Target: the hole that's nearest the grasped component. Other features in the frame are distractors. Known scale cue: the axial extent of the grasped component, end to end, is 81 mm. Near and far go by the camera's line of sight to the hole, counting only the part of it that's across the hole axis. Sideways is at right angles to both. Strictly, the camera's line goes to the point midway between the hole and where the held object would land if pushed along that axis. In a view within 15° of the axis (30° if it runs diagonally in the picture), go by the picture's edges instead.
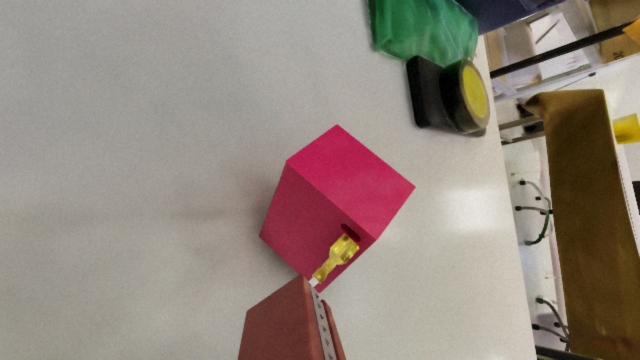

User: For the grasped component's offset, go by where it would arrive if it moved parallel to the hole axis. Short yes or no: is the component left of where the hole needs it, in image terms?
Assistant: No
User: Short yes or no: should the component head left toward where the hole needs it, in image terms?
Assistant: Yes
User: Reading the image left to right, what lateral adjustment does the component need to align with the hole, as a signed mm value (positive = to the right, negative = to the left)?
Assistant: -2 mm
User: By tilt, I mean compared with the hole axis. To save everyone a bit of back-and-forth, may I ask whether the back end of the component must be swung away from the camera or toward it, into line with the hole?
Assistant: Toward
